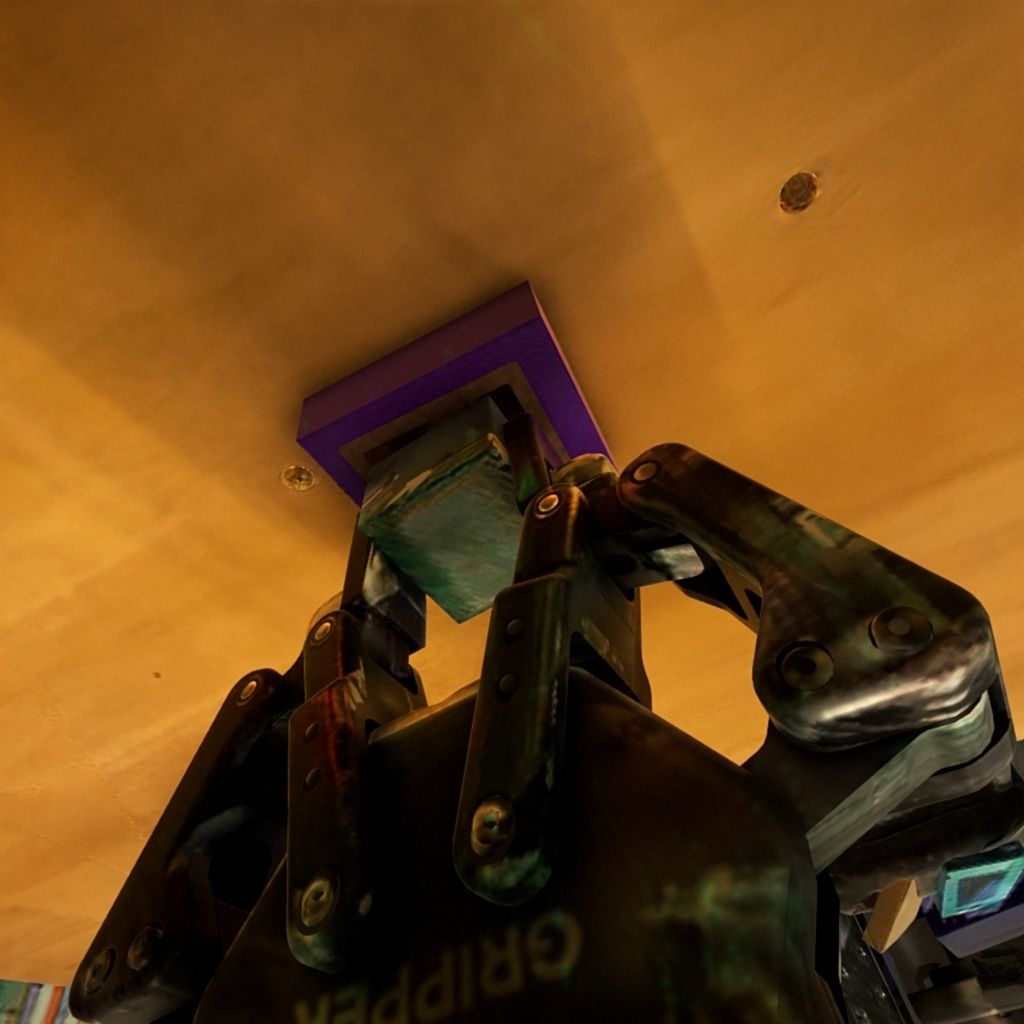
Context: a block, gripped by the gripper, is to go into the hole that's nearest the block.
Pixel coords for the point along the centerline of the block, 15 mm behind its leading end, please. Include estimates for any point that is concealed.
(472, 515)

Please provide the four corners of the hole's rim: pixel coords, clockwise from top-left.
(361, 454), (507, 381), (575, 498), (448, 554)

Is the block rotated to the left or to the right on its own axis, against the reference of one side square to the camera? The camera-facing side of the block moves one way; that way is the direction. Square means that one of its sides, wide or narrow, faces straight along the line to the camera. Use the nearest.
left

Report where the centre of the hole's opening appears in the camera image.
(474, 477)

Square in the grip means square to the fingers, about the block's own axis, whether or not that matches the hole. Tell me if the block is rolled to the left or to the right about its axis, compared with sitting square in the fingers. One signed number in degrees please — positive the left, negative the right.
1

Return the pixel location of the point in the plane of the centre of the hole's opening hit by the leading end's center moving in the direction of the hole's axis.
(469, 471)

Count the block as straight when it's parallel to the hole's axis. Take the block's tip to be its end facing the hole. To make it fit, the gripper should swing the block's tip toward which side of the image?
Left

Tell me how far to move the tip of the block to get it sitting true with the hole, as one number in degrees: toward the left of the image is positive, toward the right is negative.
2°

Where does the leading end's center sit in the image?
(470, 483)

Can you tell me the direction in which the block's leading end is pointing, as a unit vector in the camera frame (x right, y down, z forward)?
[-0.09, -0.58, 0.81]

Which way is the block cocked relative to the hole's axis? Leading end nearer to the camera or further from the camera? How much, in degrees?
7 degrees further

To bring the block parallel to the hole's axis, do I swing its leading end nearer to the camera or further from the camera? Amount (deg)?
7 degrees nearer

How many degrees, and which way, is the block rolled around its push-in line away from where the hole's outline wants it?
6° counterclockwise.

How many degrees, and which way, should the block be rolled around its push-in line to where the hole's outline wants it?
6° clockwise.

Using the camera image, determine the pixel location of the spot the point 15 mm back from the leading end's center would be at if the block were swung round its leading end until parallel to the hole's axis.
(475, 521)

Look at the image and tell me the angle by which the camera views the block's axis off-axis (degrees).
33

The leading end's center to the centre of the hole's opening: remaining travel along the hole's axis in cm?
0.51 cm

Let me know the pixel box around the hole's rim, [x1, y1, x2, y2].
[361, 381, 575, 554]

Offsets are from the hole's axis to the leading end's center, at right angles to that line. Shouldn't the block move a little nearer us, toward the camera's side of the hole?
No

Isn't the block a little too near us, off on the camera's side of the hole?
Yes
